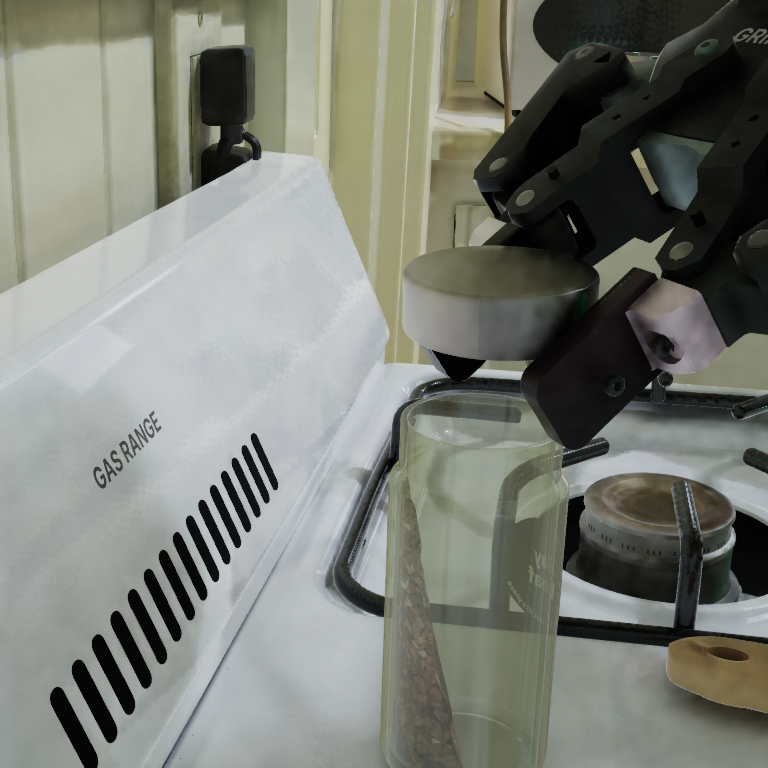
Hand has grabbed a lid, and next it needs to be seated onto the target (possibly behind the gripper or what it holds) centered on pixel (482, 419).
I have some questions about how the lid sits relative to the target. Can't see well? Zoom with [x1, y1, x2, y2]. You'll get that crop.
[350, 190, 710, 550]
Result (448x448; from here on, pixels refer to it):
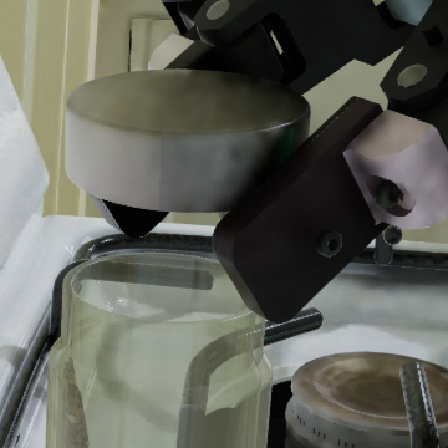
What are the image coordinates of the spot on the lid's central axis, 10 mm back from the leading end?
(186,120)
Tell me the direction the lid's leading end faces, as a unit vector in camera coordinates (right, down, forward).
[0.00, 0.93, 0.36]
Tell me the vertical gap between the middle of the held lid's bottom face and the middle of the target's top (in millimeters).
21.3 mm
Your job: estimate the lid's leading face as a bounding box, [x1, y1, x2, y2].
[65, 137, 305, 214]
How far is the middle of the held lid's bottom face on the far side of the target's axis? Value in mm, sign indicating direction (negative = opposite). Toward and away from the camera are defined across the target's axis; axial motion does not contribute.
1.8
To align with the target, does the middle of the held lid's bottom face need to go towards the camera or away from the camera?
Towards
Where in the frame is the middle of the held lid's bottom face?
(184,173)
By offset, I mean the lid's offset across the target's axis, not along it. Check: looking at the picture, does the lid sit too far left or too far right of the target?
Too far right
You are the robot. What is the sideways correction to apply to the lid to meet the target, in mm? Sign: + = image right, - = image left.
-2.6 mm
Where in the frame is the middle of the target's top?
(164,285)
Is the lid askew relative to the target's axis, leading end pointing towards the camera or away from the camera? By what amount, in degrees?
Away, 2 deg
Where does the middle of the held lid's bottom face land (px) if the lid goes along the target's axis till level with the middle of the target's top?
(178,282)
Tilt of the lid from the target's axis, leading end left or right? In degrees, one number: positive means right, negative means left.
1
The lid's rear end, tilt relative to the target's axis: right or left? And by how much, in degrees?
Left, 1 deg
